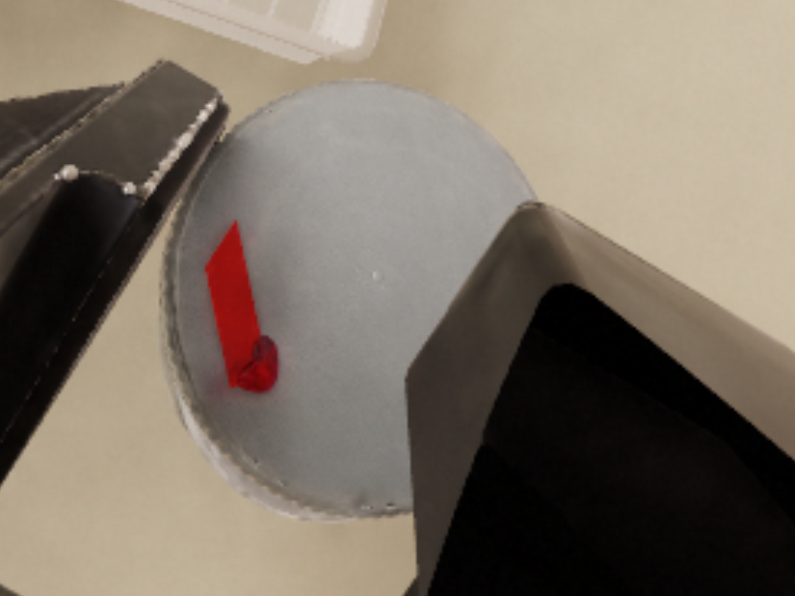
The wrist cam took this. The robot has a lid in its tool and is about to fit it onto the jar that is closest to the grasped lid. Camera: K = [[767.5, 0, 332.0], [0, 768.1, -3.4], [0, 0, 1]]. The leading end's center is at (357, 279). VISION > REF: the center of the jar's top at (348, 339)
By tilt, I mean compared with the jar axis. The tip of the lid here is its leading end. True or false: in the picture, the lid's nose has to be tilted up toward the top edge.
True
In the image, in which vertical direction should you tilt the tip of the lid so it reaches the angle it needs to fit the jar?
Up
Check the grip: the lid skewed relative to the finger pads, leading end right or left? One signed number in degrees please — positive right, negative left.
1
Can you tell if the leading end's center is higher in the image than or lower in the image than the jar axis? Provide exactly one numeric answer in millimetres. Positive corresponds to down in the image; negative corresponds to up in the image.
-7.9
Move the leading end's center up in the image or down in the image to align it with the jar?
down
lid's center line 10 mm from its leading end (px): (379, 275)
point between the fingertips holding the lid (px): (371, 264)
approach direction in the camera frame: [-0.18, 0.26, 0.95]
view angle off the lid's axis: 16 deg
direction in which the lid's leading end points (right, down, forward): [-0.24, 0.38, 0.89]
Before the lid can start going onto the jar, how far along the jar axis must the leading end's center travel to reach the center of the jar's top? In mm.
Unclear from nearly end-on: about 3 to 15 mm. A side view would settle it.
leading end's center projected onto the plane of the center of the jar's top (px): (350, 276)
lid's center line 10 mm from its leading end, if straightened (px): (375, 287)
